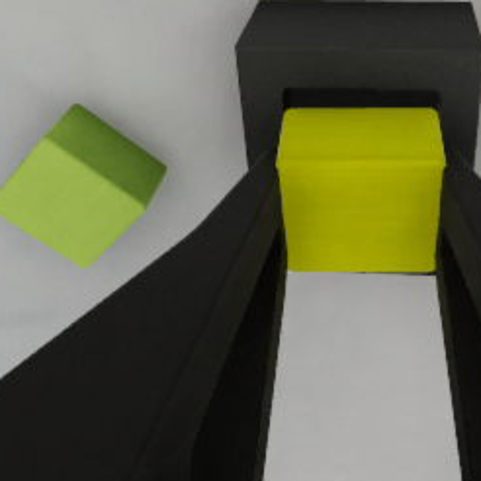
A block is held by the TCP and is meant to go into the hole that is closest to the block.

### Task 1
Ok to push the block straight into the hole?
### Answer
No. Swing the block's tail end 4° to the left and 7° toward the viewer, pivoting on its leading end. Then push it straight in.
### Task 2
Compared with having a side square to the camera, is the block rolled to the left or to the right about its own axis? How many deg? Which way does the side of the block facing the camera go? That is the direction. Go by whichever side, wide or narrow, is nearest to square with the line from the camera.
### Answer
0°
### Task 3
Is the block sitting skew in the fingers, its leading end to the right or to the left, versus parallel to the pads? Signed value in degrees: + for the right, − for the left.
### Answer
0
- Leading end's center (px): (360,162)
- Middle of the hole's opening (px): (361,155)
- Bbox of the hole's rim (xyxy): [281, 86, 442, 217]
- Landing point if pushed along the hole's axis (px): (361,155)
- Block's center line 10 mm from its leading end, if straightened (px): (357,196)
